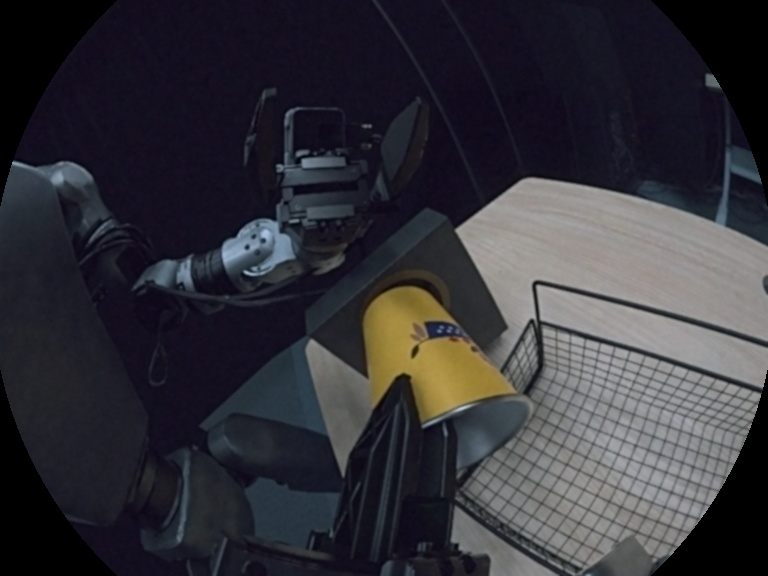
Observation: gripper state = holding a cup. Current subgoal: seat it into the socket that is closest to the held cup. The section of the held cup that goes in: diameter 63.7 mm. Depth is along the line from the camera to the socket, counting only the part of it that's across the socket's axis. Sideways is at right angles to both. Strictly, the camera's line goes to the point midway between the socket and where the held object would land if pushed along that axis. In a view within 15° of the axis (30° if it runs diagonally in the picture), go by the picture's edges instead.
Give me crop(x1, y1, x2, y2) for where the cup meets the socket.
crop(260, 250, 530, 520)
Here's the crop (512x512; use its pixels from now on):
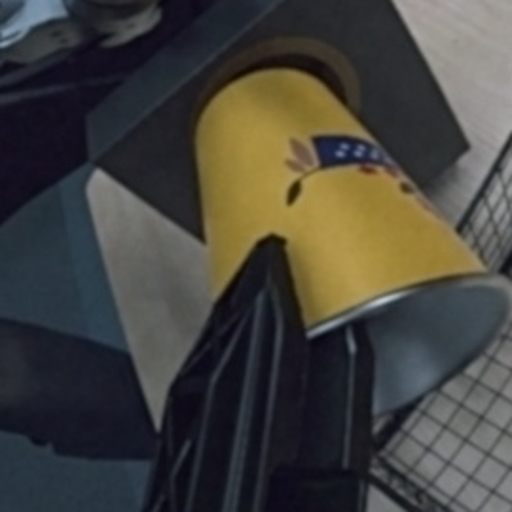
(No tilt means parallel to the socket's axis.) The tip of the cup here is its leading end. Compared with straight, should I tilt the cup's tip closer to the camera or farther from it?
Farther from the camera.
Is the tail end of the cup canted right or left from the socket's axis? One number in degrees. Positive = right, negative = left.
-5
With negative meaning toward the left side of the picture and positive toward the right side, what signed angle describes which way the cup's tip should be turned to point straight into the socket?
-5°
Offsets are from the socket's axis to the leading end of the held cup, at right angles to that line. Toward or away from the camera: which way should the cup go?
Away from the camera
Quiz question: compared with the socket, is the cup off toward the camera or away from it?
Toward it
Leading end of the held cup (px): (266, 129)
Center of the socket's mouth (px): (279, 121)
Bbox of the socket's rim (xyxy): [206, 53, 346, 181]
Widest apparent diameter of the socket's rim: 150 px
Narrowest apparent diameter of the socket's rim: 117 px
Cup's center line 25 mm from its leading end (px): (284, 169)
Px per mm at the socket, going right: 2.3
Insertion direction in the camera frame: [-0.28, -0.44, 0.85]
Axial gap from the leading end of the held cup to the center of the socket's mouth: 7.5 mm
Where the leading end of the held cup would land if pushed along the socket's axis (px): (260, 119)
